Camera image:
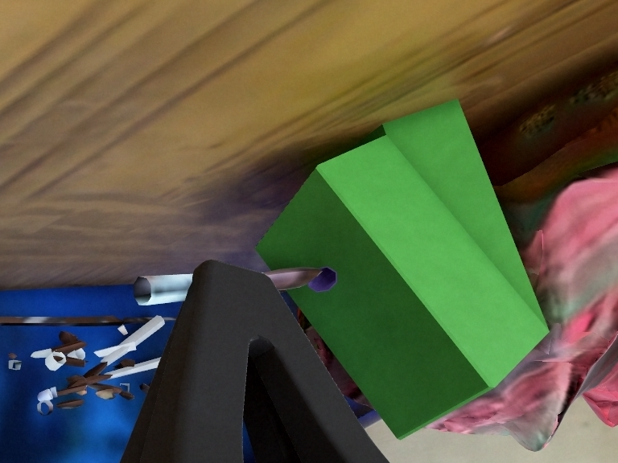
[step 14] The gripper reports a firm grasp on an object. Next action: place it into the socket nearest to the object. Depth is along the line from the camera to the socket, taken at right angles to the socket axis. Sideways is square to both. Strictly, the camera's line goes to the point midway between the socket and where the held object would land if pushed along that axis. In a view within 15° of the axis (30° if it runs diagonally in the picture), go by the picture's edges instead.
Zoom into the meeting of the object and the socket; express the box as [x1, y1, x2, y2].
[250, 230, 350, 330]
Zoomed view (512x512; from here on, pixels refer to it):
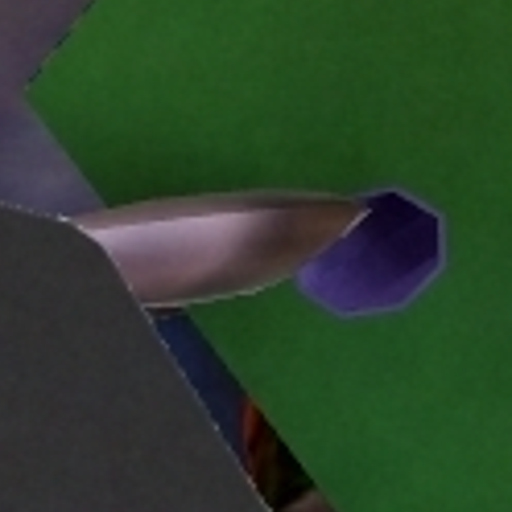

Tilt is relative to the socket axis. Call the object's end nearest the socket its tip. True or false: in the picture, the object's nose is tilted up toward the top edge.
False

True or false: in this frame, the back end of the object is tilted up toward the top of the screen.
True

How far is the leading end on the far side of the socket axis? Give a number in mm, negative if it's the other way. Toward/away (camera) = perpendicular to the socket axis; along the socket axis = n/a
-1

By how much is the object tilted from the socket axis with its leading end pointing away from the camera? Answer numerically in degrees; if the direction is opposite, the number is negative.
+14

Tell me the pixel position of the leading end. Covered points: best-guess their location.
(325, 241)

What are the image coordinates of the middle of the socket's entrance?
(368, 253)

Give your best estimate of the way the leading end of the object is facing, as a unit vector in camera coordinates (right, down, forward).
[0.64, 0.00, 0.77]

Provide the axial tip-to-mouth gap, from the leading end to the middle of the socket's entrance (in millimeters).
3 mm

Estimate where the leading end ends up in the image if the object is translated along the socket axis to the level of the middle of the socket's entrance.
(368, 216)
